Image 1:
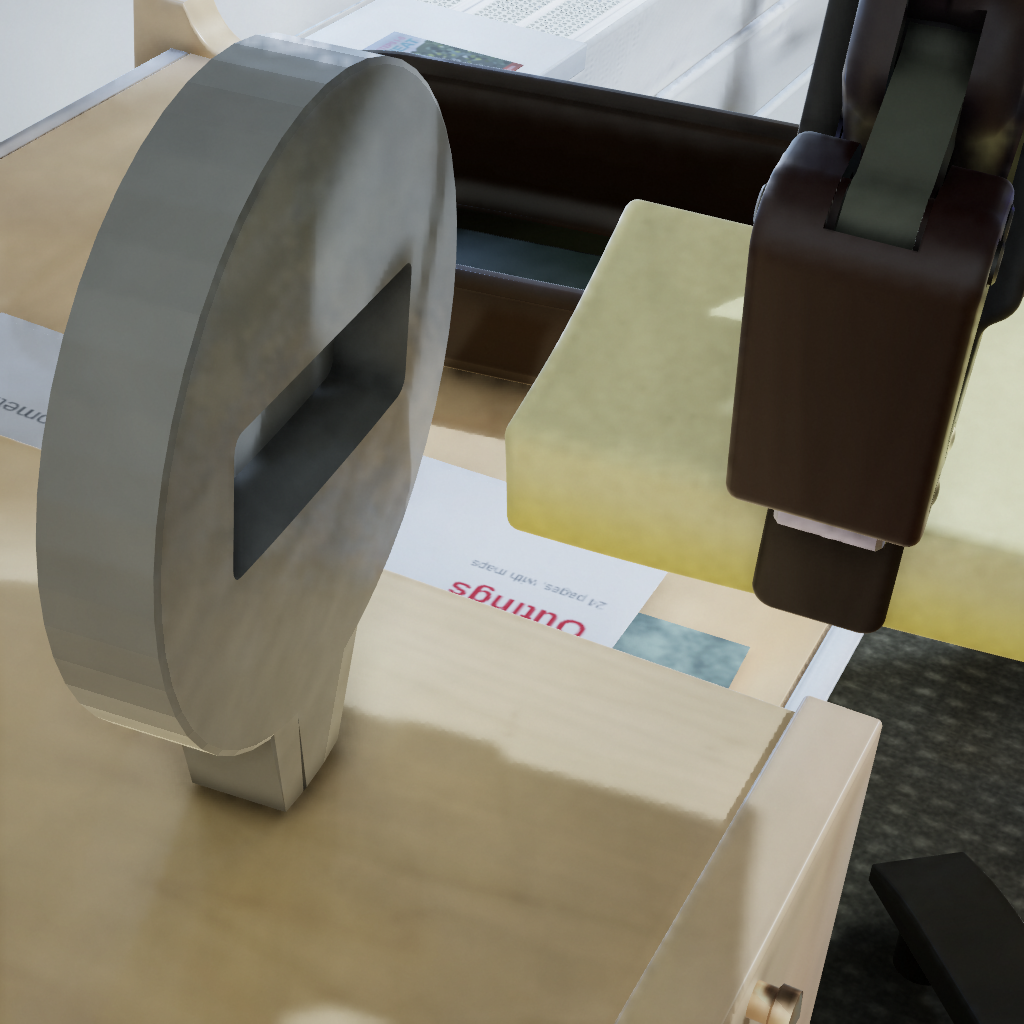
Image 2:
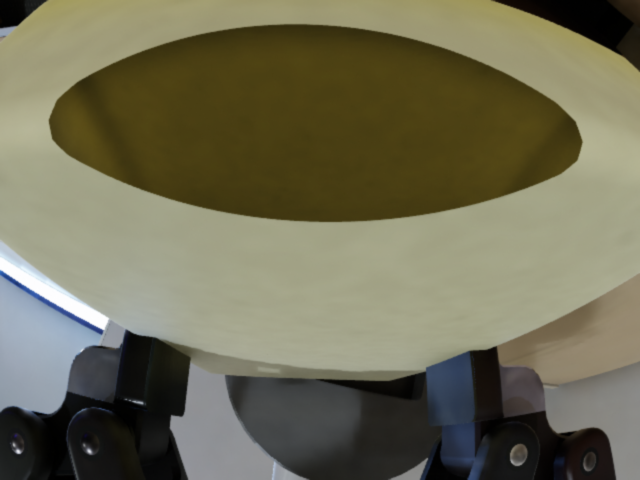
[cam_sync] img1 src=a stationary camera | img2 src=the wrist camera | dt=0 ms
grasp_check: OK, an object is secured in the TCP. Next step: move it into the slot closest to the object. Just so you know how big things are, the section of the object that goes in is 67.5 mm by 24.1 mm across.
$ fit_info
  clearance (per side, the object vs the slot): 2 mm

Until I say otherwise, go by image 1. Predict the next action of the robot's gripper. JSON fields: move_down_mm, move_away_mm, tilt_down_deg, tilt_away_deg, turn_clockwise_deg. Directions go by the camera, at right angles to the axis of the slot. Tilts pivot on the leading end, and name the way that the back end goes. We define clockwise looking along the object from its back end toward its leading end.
{"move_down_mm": 19.8, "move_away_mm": -16.9, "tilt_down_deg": 1, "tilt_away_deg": 1, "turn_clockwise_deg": 13}
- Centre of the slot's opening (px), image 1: [328, 413]
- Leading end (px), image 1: [566, 355]
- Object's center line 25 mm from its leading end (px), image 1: [704, 387]
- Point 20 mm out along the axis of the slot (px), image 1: [436, 442]
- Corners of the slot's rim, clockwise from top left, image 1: [412, 257], [404, 391], [233, 589], [234, 440]
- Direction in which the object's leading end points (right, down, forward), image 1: [-0.94, -0.24, 0.26]
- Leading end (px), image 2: [301, 348]
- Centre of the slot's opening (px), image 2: [355, 358]
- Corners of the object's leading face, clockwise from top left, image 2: [214, 312], [389, 321], [391, 380], [207, 372]
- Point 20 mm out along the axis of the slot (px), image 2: [363, 350]
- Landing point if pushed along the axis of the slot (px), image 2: [299, 362]
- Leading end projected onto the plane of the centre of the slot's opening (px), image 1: [387, 311]
